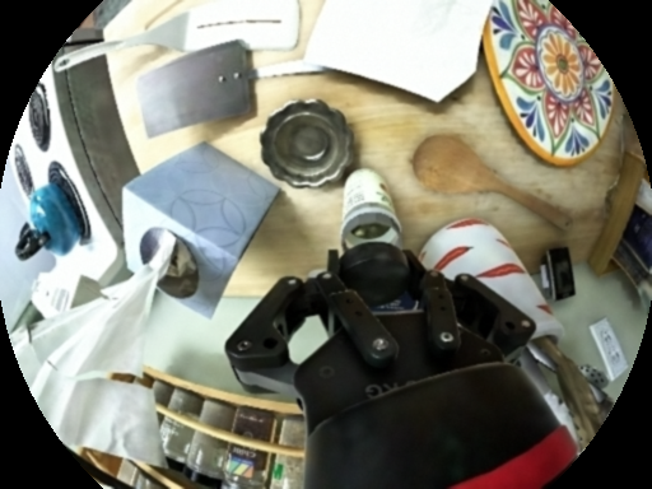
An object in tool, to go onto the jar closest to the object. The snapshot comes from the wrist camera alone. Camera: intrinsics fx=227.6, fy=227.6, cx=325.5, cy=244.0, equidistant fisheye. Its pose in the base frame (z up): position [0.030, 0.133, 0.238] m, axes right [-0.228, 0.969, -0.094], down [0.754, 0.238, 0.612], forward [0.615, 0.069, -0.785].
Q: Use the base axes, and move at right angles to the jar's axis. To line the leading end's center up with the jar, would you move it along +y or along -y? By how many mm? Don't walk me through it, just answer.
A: 1.8 mm -y
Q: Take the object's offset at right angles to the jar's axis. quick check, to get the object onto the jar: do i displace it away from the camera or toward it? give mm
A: toward the camera, 8.9 mm
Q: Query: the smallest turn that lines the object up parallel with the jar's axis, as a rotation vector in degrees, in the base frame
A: [5, 0, 0]
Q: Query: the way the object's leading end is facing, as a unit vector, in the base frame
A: [-0.01, -0.09, -1.00]
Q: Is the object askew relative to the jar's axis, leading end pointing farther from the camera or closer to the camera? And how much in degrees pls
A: 2° closer
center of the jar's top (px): [372, 246]
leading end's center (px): [371, 269]
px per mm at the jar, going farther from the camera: 1.1
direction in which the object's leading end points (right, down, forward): [0.01, -0.64, 0.77]
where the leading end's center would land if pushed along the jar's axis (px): [370, 255]
